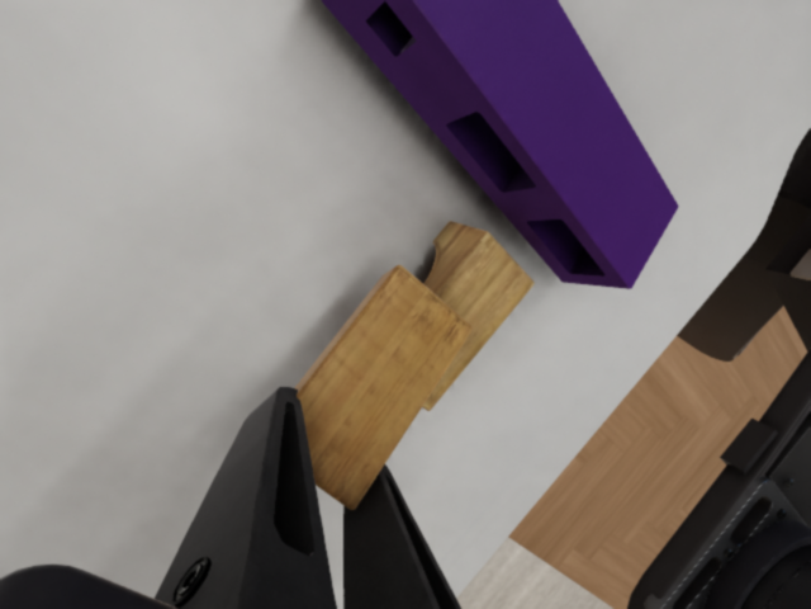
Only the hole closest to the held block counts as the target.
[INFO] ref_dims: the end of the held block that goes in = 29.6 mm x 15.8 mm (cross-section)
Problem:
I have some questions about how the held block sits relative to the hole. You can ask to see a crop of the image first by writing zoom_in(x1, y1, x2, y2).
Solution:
zoom_in(170, 20, 650, 500)
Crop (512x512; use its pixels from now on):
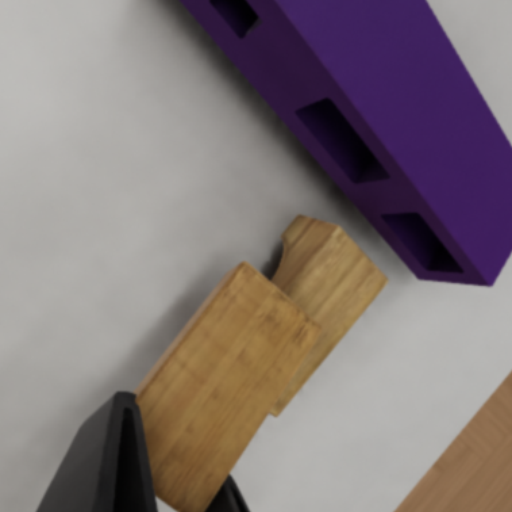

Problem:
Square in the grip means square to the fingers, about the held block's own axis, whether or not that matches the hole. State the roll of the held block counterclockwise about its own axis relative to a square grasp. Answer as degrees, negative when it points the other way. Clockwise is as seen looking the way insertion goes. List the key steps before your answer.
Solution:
Across its leading end, its midline runs from (235, 264) to (313, 330)
Square in the fingers, that would run from (242, 262) to (305, 330)
So it's rolled about 16° counterclockwise
Final answer: 16

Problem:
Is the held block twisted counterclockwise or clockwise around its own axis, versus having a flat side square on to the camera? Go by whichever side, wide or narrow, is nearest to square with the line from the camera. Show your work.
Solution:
Across its leading end, its midline runs from (235, 264) to (313, 330)
Square to the camera, that would run from (233, 267) to (317, 328)
So it's rolled about 13° clockwise
Final answer: clockwise

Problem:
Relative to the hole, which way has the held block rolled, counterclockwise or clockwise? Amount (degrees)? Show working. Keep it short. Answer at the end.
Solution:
Across its leading end, its midline runs from (235, 264) to (313, 330)
Matched to the hole, that would run from (242, 262) to (305, 330)
So it's rolled about 16° counterclockwise
Final answer: 16° counterclockwise

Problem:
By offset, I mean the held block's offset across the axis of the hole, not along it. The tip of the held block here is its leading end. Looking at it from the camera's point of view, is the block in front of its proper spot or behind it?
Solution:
behind

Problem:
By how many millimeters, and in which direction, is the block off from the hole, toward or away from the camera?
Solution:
7.0 mm away from the camera

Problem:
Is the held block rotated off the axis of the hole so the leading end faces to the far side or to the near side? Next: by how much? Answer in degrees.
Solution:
7° to the far side

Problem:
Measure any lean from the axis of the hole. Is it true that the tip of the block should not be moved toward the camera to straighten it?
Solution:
No
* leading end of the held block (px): (275, 298)
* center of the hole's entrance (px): (342, 144)
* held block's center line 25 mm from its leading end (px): (224, 369)
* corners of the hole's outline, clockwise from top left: (293, 111), (328, 96), (392, 178), (353, 183)
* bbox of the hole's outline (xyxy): [293, 96, 392, 183]
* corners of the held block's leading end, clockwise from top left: (227, 270), (245, 257), (326, 328), (301, 332)
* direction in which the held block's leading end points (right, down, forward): [0.56, -0.76, 0.32]
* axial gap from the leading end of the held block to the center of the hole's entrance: 47.1 mm
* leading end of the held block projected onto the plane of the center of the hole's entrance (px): (360, 173)
